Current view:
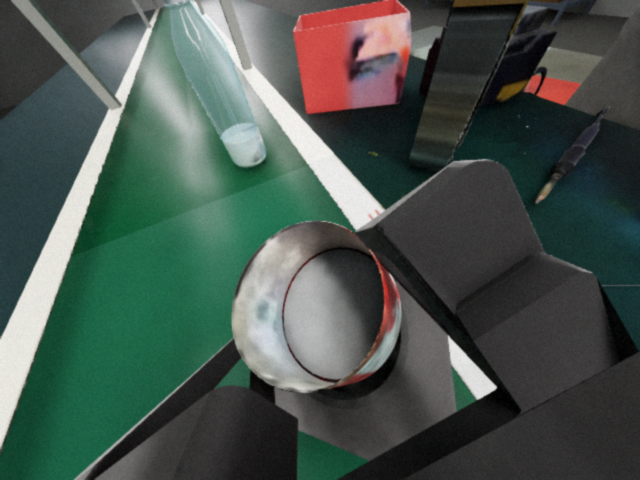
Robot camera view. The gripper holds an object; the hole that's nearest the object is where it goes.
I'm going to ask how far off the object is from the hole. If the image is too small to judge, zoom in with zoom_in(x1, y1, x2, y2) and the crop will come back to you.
zoom_in(170, 190, 440, 460)
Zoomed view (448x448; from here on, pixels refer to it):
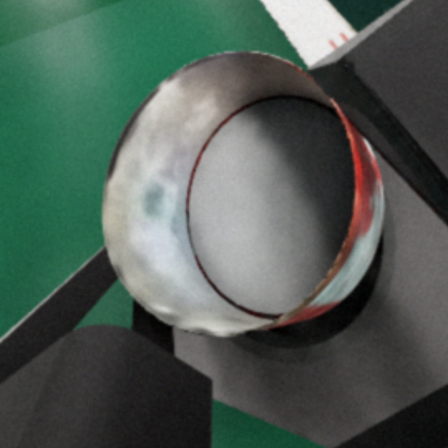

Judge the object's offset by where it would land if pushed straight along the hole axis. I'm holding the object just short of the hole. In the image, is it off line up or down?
up

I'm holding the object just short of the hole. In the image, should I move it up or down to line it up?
down

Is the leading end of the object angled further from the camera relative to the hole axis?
No

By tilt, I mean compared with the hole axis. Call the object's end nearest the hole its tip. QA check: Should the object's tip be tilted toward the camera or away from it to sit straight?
The tip should be tilted 6° away from the camera.

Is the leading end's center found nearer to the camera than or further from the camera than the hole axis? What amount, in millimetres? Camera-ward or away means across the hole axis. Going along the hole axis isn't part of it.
Nearer, 1.4 mm

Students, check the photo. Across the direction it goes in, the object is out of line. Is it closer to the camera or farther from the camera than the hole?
Closer

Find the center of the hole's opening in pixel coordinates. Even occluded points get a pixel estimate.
x=275, y=222

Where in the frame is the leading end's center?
x=270, y=191

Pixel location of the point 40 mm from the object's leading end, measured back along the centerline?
x=208, y=167

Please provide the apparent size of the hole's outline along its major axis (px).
221 px

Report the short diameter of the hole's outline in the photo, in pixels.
190 px

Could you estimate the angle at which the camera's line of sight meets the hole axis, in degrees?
22°

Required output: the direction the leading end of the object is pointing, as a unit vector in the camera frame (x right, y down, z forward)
[0.52, 0.43, 0.74]

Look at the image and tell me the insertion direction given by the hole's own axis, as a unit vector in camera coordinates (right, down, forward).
[0.43, 0.42, 0.80]

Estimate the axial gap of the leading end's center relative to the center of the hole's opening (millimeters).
16.2 mm

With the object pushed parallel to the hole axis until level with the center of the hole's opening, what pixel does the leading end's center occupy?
x=284, y=197

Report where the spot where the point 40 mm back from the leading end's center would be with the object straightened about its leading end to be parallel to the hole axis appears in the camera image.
x=219, y=170
